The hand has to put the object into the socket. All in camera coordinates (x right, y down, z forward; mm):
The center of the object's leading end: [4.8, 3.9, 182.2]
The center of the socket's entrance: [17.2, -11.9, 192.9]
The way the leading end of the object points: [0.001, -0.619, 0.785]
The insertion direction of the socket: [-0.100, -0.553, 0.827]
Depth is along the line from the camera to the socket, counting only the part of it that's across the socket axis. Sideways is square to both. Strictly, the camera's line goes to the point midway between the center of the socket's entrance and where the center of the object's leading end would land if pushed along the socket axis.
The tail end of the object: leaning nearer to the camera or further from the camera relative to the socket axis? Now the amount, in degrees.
3° further
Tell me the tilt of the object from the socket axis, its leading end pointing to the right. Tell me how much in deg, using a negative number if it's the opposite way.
7
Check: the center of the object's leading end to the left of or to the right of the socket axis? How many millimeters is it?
15.5 mm left
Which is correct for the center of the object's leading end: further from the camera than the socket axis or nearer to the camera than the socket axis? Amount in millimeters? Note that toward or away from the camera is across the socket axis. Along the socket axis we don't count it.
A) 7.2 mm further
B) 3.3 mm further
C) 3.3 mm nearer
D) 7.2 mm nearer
B
